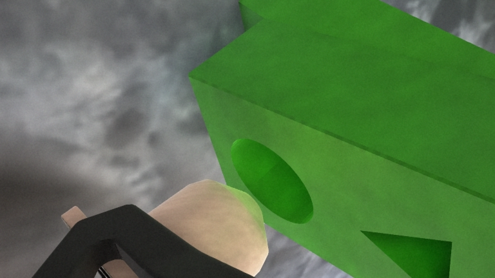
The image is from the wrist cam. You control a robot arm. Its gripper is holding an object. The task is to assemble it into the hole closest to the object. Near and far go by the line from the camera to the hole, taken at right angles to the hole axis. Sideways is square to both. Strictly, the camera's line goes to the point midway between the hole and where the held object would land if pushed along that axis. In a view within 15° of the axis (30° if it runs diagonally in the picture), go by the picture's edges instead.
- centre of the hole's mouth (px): [270, 182]
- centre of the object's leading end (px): [251, 204]
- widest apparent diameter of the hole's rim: 109 px
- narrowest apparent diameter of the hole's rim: 46 px
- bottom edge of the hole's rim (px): [308, 222]
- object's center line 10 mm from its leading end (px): [224, 226]
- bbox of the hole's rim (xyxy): [230, 138, 313, 223]
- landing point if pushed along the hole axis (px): [276, 180]
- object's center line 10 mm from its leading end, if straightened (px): [226, 227]
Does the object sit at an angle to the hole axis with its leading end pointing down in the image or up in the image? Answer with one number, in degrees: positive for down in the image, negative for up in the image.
3.6
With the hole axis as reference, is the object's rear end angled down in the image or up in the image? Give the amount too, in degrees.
up, 3.6°
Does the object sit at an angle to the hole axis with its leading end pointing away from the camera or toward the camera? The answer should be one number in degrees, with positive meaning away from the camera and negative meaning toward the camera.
-2.6
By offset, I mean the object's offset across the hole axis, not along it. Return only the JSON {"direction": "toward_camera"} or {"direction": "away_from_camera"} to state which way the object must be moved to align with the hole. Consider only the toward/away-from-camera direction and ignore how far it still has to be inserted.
{"direction": "away_from_camera"}
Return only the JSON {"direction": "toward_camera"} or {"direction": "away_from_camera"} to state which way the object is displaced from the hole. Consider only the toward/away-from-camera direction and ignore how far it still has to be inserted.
{"direction": "toward_camera"}
